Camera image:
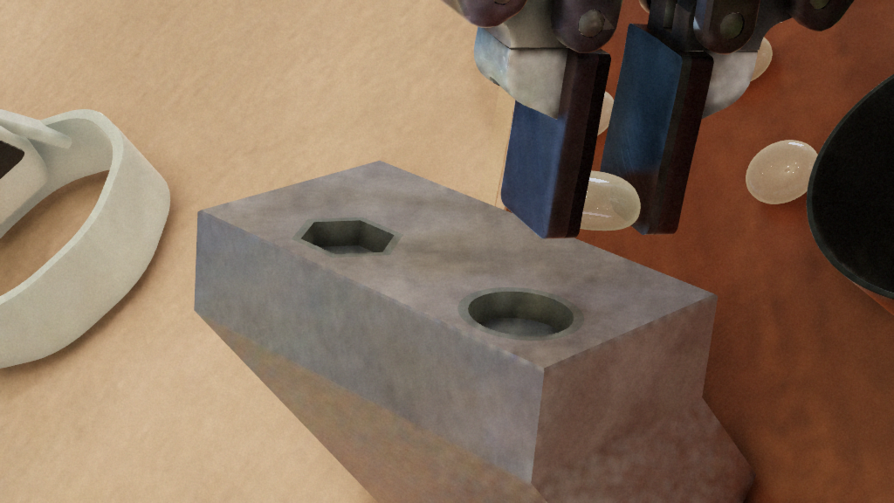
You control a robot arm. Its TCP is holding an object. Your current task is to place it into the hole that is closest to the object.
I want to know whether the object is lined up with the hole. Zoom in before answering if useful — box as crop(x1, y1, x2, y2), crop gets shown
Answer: crop(430, 150, 770, 490)
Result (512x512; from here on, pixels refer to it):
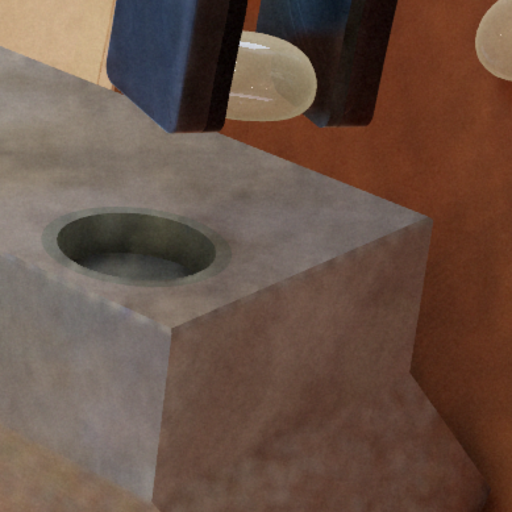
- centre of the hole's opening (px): (136, 245)
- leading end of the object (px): (239, 109)
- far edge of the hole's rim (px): (141, 213)
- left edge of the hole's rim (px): (55, 235)
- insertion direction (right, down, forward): [-0.09, 0.92, 0.38]
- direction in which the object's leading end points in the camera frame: [-0.09, 0.96, 0.26]
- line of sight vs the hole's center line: 66.0°
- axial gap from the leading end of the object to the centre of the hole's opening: 20.8 mm
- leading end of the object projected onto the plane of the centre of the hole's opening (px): (221, 252)
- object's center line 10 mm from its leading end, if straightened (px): (248, 38)
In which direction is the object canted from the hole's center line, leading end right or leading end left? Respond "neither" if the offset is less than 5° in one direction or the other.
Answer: neither
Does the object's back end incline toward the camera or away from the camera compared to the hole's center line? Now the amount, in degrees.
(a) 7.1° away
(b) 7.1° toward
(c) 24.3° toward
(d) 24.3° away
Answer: a
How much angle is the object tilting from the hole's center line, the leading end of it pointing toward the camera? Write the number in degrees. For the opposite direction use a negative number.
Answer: 7.1
